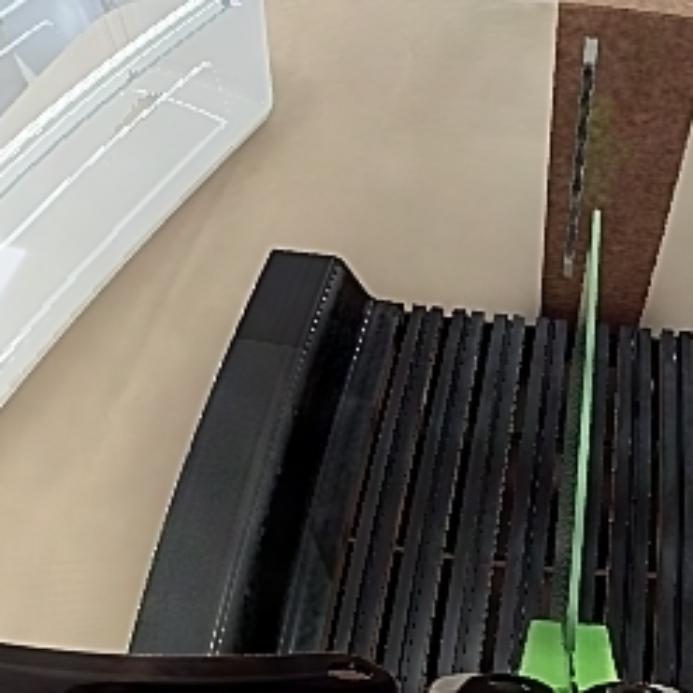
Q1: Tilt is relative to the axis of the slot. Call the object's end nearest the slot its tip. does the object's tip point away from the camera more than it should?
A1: yes
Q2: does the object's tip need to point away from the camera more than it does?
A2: no
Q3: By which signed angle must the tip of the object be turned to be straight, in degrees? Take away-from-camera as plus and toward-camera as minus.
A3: -3°
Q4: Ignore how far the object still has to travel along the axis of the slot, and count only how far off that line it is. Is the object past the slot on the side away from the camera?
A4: Yes
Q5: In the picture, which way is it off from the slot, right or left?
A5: right
